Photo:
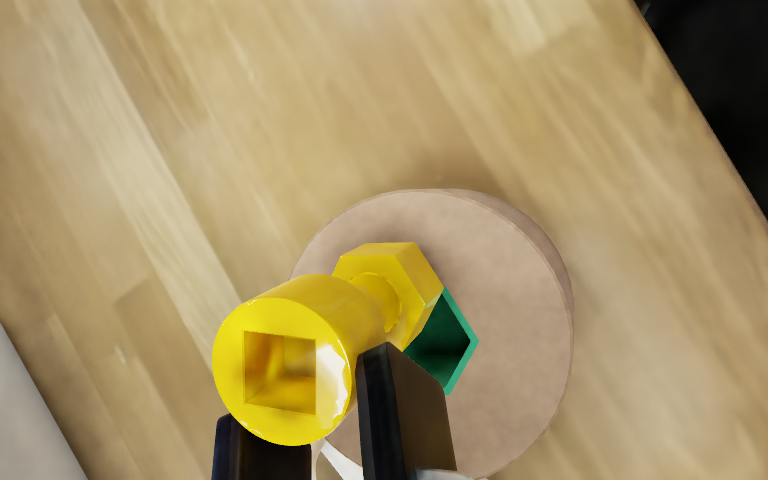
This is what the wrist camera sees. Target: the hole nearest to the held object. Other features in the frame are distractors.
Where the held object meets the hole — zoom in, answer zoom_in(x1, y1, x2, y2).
zoom_in(180, 100, 520, 440)
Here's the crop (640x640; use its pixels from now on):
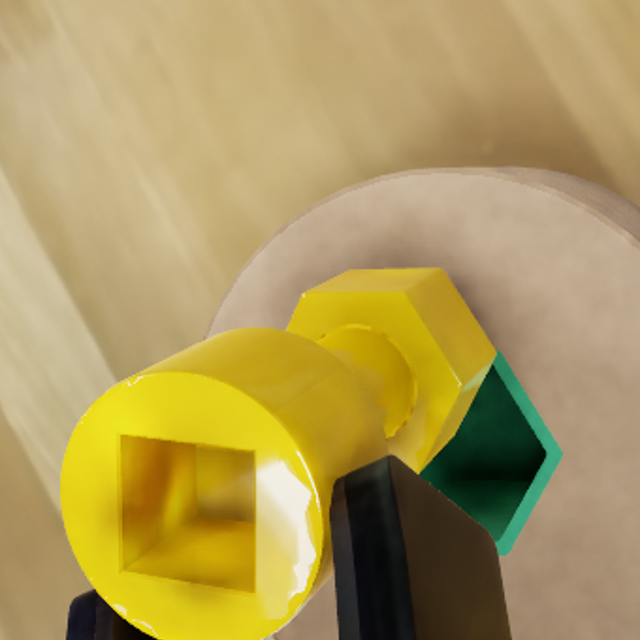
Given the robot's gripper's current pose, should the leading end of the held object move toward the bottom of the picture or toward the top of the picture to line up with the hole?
Down
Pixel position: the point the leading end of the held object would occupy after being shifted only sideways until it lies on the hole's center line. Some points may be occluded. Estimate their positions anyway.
[442, 455]
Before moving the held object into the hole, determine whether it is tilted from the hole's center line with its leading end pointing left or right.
Right
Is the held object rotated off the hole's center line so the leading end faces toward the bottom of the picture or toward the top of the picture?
Up
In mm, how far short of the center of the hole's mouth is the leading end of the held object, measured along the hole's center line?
2 mm
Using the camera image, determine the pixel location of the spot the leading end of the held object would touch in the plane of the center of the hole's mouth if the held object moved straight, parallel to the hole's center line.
[405, 350]
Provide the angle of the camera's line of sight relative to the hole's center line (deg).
19
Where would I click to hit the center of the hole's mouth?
[445, 452]
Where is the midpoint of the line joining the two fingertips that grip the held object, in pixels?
[283, 560]
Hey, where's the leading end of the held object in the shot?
[402, 352]
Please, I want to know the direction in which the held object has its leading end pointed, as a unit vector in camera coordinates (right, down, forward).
[0.33, -0.17, 0.93]
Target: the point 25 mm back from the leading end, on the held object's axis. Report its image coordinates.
[340, 399]
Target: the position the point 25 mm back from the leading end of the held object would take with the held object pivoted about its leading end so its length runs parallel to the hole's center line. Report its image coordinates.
[349, 380]
